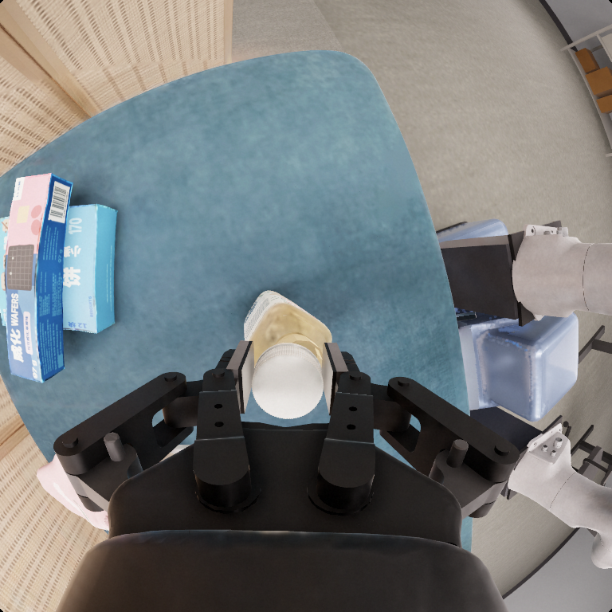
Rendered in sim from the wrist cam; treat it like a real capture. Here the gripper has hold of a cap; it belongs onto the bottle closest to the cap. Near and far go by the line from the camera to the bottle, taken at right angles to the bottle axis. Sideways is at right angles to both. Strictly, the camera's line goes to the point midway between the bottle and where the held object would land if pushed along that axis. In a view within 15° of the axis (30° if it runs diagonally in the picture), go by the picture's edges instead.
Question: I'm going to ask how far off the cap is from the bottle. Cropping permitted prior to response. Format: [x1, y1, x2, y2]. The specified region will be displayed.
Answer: [200, 280, 360, 440]
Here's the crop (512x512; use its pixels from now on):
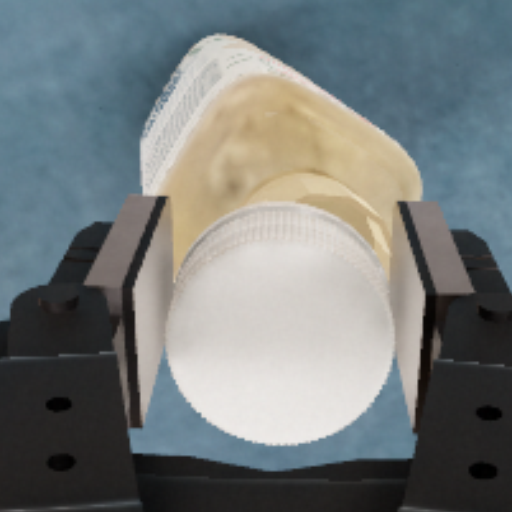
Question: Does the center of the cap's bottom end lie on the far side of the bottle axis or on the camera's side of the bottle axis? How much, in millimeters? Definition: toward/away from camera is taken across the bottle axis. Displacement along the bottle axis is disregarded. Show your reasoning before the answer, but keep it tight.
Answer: Leading end at (280, 305), bottle at (321, 270)
Gap along the axis ≈ 23.9 mm
Pushed straight on, it lands at (262, 264)
Its miss has a component of 33.0 px towards the camera
Scale that way ≈ 4.7 px/mm
Offset = 33.0 / 4.7 = 7.0 mm
Answer: 7.0 mm to the camera's side
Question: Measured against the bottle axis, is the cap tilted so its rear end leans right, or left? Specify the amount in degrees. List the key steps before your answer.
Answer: Leading end at (280, 305)
10 mm back along its center line: (280, 326)
If it were straight, that would be at (290, 326)
The difference has a component of 8.7 px left
At about 6.06 px/mm, that's 8.7 / 6.06 = 1.4 mm
Its rear end leans asin(1.4 / 10) = 8° that way, so its leading end points right
Answer: 8° left
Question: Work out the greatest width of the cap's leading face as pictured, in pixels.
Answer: 217
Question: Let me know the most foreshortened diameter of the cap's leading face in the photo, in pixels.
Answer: 200
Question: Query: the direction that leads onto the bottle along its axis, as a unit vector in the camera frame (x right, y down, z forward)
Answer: [-0.21, -0.12, 0.97]
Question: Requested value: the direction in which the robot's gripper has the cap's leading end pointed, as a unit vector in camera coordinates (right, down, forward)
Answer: [-0.05, -0.12, 0.99]
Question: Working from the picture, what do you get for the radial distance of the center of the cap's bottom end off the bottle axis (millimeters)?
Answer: 12.0
